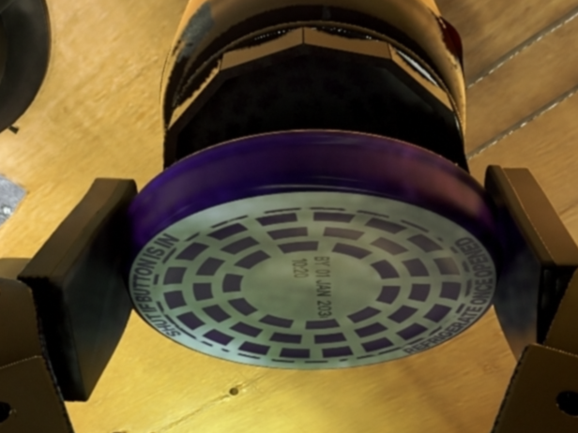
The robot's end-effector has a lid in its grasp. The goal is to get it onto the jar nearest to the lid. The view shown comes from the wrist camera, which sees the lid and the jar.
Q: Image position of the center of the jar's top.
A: (314, 191)
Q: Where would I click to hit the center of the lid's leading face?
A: (310, 250)
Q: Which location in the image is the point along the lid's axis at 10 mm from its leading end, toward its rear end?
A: (311, 299)
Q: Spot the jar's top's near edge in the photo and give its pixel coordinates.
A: (311, 42)
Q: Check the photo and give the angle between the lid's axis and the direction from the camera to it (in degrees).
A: 58.4
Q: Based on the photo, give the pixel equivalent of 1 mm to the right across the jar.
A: 5.2
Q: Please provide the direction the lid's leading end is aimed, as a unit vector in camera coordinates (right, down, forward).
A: [0.00, -0.80, 0.60]
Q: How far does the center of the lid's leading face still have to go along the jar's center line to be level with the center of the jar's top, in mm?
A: 13.8 mm
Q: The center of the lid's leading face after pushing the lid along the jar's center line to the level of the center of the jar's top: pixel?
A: (310, 207)
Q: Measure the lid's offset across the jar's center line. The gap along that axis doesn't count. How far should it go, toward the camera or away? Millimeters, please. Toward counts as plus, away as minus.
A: +3.8 mm
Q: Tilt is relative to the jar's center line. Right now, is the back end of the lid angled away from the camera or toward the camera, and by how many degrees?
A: Away from the camera, 21.6 degrees
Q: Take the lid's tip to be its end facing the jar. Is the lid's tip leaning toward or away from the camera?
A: It's leaning toward the camera.
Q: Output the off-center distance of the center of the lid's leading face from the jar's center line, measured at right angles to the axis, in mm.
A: 3.9
